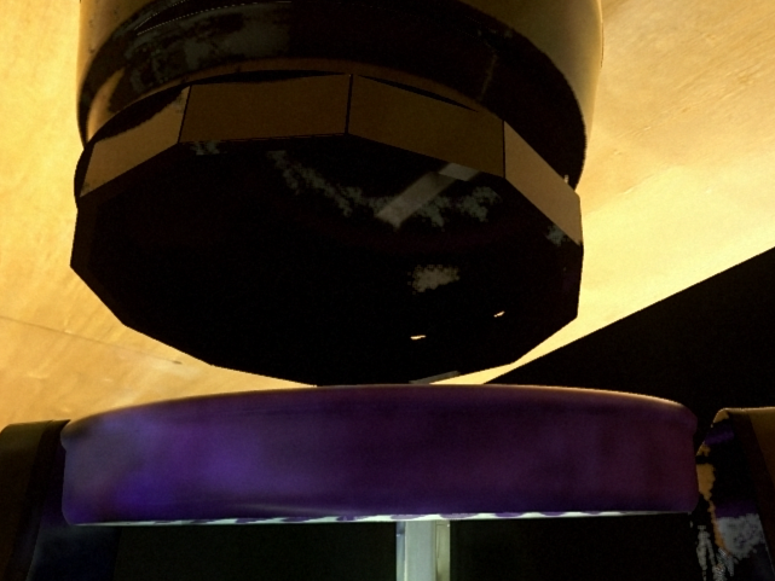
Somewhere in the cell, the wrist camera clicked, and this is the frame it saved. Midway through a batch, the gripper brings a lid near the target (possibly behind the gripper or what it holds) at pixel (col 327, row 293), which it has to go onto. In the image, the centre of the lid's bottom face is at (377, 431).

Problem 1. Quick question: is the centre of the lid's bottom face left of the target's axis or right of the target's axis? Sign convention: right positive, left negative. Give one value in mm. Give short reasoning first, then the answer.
Leading end at (377, 431), target at (327, 293)
Gap along the axis ≈ 15.9 mm
Pushed straight on, it lands at (384, 305)
Its miss has a component of 58.0 px right
Scale that way ≈ 8.32 px/mm
Offset = 58.0 / 8.32 = 7.0 mm
Final answer: 7.0
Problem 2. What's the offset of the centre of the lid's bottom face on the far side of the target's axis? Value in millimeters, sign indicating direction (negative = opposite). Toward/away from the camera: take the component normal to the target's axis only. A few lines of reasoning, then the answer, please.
Leading end at (377, 431), target at (327, 293)
Gap along the axis ≈ 15.9 mm
Pushed straight on, it lands at (384, 305)
Its miss has a component of 7.3 px farther from the camera
Scale that way ≈ 3.85 px/mm
Offset = 7.3 / 3.85 = 1.9 mm
Final answer: 1.9
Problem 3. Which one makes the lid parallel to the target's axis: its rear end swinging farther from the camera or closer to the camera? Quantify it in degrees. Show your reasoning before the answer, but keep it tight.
If it were straight, the lid would be seen about 71° from end-on
It's seen about 84° from end-on
Its rear end leans 84 - 71 = 13° farther from the camera, so its leading end points closer to the camera
Final answer: closer, 13°
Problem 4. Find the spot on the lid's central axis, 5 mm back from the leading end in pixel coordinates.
(378, 478)
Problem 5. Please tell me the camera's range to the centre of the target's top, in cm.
10.1 cm
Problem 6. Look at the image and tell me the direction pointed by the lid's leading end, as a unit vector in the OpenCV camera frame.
[-0.02, -0.95, 0.31]
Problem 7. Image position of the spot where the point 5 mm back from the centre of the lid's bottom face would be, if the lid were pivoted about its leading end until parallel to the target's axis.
(374, 476)
